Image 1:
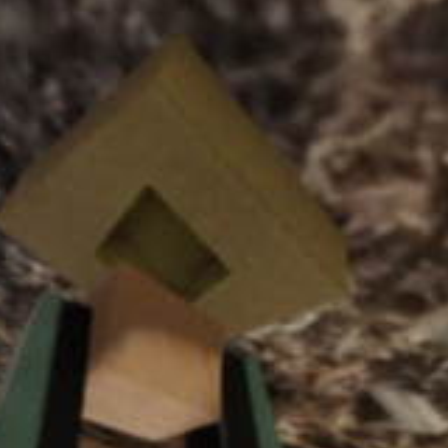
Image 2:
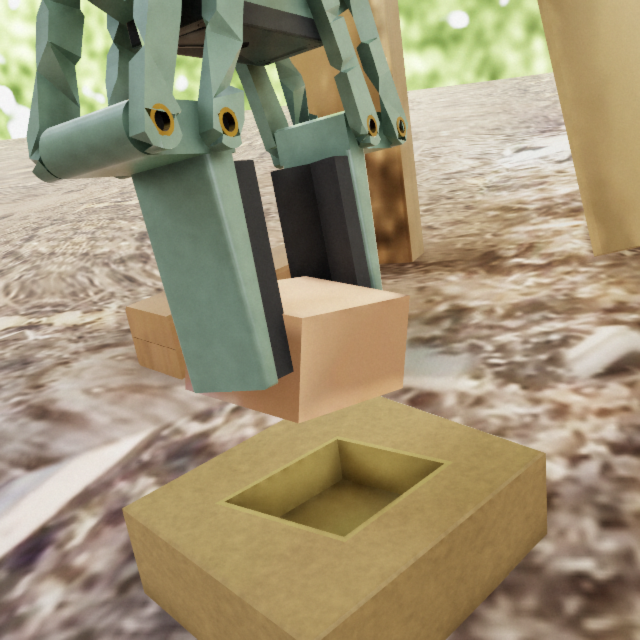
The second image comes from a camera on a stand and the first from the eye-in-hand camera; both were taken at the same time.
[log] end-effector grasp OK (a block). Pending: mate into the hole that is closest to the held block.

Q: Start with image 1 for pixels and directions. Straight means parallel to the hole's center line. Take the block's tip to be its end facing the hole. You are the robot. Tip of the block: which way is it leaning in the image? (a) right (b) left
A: b
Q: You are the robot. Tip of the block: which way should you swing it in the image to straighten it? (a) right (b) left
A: a
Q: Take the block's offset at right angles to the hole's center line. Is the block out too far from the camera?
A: No
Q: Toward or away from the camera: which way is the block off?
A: Toward the camera
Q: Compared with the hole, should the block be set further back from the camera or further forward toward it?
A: Further back
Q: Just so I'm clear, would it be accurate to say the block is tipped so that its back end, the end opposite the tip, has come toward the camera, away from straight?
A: No
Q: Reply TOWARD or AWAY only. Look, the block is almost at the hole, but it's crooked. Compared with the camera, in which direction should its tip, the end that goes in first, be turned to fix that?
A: AWAY
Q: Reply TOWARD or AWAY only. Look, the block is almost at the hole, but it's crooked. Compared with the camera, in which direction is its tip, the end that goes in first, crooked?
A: TOWARD
